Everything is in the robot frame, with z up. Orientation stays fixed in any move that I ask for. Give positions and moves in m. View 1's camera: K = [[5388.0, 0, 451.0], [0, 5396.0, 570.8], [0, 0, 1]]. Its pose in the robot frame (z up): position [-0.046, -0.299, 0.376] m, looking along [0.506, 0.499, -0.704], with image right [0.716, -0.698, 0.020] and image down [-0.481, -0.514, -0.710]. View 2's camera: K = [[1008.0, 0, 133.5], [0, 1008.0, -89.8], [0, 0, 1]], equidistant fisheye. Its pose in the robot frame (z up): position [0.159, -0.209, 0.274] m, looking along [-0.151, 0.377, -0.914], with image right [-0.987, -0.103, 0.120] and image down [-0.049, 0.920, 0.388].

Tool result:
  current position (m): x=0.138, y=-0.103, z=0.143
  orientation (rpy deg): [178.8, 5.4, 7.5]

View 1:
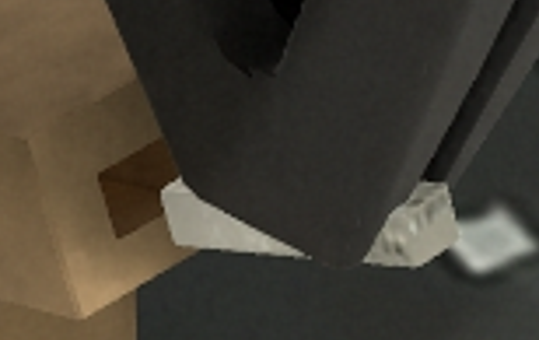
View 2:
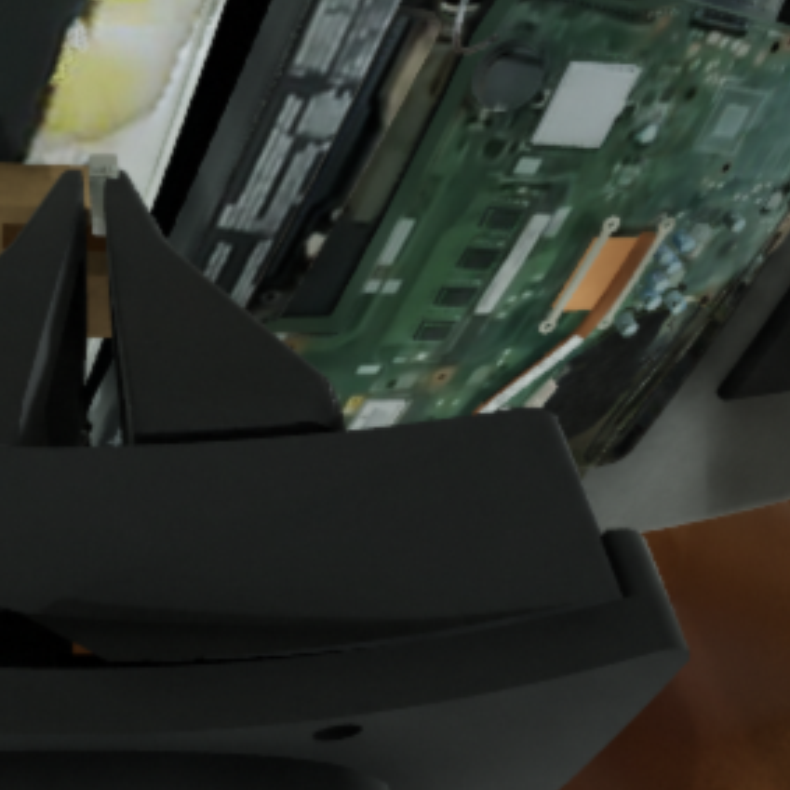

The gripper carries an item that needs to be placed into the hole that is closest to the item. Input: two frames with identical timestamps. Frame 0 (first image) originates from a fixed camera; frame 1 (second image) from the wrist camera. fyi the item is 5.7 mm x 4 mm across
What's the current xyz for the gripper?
x=0.138, y=-0.103, z=0.143

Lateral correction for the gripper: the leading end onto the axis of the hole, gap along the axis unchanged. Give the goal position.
x=0.138, y=-0.103, z=0.143
